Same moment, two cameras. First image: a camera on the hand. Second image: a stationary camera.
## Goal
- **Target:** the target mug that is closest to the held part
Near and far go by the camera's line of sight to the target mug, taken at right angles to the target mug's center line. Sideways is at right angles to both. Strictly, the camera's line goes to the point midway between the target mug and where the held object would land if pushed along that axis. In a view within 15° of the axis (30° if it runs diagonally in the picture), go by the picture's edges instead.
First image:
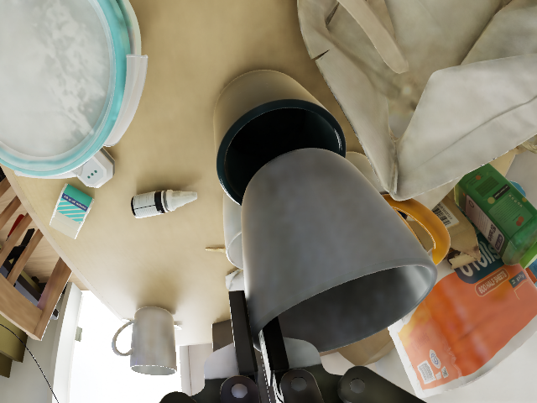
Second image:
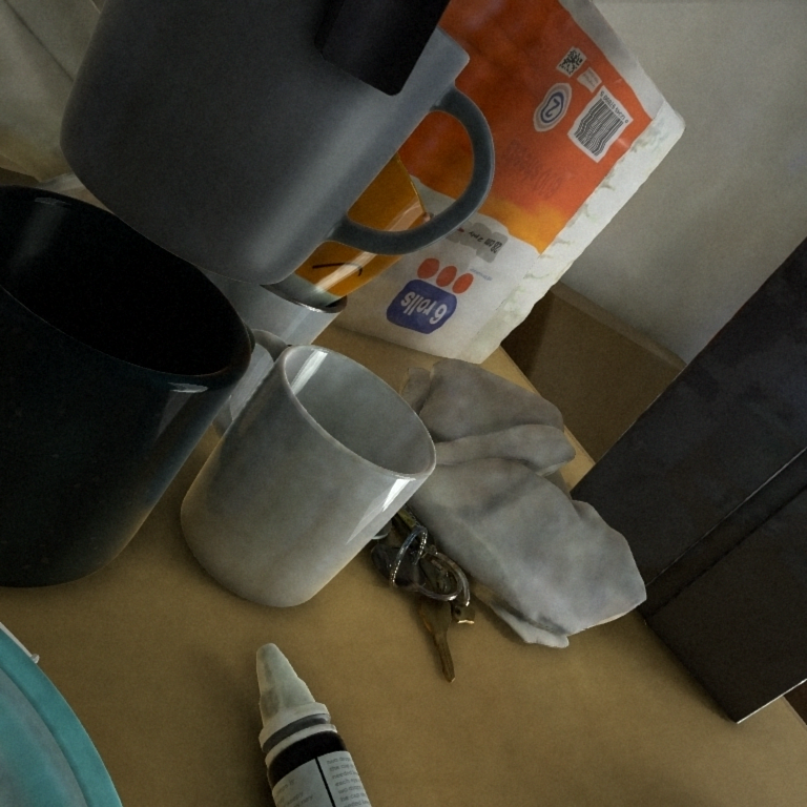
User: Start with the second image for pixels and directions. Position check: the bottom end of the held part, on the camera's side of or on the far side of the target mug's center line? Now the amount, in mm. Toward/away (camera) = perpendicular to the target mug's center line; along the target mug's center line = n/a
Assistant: far side, 6.2 mm
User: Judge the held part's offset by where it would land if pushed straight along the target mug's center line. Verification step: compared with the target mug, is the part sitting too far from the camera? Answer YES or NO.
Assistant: YES
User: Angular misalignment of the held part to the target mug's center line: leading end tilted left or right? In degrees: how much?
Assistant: 0°
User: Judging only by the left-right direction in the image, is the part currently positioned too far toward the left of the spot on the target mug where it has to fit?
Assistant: No
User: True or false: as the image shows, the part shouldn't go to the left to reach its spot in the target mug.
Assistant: False
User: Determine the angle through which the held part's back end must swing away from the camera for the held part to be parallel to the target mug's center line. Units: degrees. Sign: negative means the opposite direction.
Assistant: 1
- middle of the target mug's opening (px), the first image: (285, 165)
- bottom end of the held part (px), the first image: (301, 199)
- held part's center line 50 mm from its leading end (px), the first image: (327, 262)
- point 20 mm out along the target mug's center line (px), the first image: (292, 182)
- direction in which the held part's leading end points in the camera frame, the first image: [-0.18, -0.65, 0.74]
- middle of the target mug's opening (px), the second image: (119, 279)
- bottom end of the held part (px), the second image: (183, 205)
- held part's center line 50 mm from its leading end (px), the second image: (270, 59)
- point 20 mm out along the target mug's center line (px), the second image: (149, 227)
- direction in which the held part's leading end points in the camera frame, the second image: [-0.60, 0.71, 0.38]
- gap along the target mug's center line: 29.5 mm
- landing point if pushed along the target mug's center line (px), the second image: (138, 280)
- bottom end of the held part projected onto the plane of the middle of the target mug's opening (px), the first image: (290, 172)
